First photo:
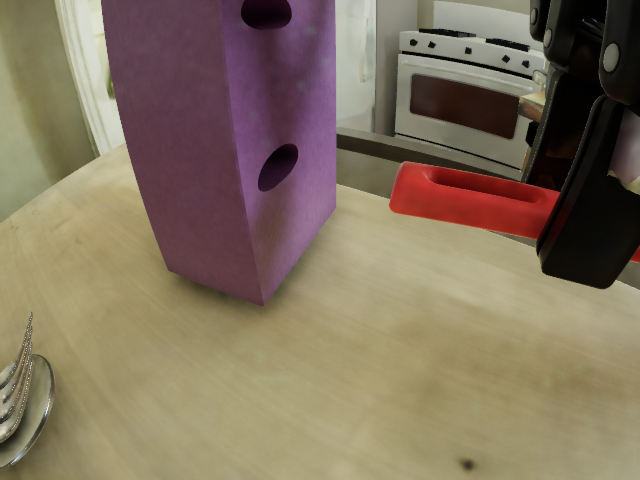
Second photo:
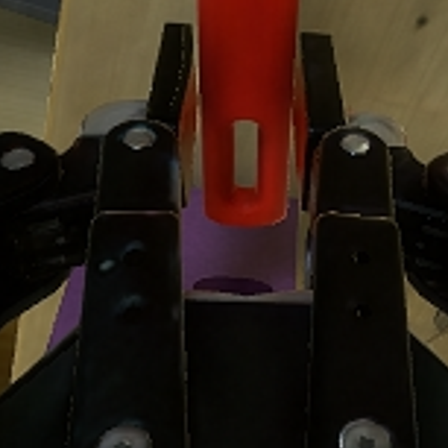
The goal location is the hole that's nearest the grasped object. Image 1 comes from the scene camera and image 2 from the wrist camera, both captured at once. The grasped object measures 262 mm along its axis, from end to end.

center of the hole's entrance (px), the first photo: x=279, y=165
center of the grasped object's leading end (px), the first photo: x=393, y=183
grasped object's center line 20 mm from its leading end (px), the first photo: x=472, y=197
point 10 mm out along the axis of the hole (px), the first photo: x=312, y=169
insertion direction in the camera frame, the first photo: [-0.92, -0.22, 0.33]
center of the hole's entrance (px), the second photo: x=233, y=291
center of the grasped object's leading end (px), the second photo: x=244, y=218
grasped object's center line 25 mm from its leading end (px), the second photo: x=247, y=148
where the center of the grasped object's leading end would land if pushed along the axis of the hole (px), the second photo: x=235, y=293
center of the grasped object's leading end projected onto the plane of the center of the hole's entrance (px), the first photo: x=278, y=164
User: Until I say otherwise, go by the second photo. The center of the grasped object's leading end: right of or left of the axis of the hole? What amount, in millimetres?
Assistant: 0.8 mm right
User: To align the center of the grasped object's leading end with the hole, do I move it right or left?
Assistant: left
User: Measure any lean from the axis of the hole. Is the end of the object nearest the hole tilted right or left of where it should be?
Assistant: right
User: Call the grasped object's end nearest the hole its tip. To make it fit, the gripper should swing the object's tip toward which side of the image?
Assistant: Left
